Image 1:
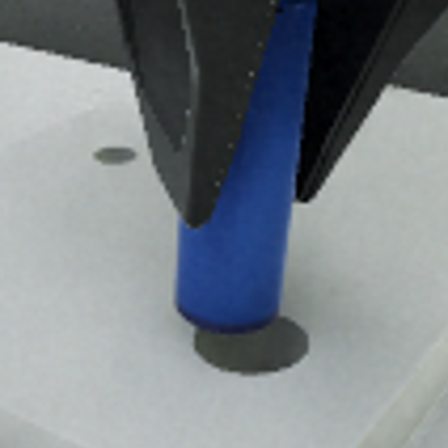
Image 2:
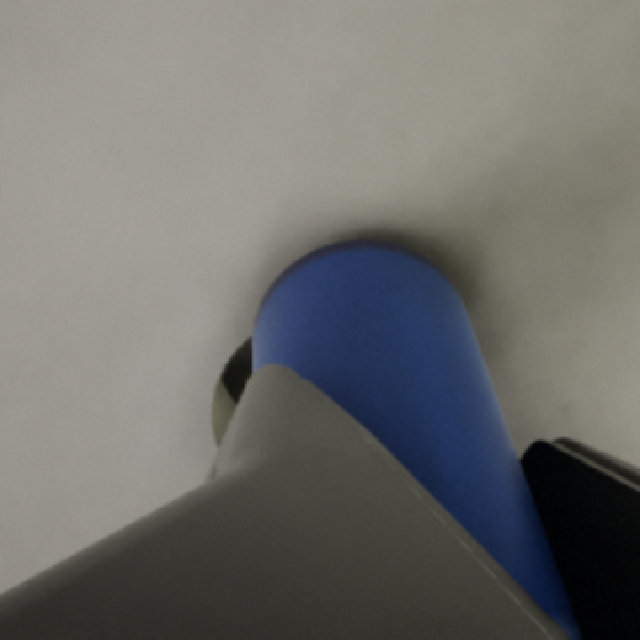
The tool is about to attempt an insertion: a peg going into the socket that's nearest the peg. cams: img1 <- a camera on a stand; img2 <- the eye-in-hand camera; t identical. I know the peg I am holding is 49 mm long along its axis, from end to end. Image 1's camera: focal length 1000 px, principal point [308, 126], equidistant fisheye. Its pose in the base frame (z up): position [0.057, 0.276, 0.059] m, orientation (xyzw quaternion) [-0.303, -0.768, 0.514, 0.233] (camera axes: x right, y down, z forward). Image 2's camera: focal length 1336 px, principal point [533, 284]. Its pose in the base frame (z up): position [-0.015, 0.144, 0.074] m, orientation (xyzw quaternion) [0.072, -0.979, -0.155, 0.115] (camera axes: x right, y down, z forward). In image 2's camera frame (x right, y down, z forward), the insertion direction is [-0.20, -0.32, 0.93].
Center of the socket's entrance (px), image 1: [250, 340]
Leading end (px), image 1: [227, 305]
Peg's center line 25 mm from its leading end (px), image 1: [238, 157]
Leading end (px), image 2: [361, 336]
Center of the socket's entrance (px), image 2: [324, 412]
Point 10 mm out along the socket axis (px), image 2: [332, 470]
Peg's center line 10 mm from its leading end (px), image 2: [372, 399]
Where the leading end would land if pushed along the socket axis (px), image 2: [359, 327]
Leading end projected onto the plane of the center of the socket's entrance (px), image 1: [227, 316]
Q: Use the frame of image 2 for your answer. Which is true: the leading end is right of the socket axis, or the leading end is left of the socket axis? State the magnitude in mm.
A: Right, 4 mm
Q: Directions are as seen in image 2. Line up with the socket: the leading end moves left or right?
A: Left
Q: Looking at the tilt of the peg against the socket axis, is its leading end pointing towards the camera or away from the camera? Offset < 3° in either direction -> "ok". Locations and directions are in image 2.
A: Towards
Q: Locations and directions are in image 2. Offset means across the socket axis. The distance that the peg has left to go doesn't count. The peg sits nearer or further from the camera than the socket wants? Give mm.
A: Nearer, 6 mm.
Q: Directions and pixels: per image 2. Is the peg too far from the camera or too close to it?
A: Too close to the camera, by 6 mm.
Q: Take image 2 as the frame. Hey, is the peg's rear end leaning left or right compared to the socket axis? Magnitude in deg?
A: Left, 1°
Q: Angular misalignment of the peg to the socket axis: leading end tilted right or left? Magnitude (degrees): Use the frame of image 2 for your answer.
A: Right, 1°
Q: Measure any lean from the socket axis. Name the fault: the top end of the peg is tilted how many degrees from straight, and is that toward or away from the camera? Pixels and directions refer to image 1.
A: 4 degrees toward the camera
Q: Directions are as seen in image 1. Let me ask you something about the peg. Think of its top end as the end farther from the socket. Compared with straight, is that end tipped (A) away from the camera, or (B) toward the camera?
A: B
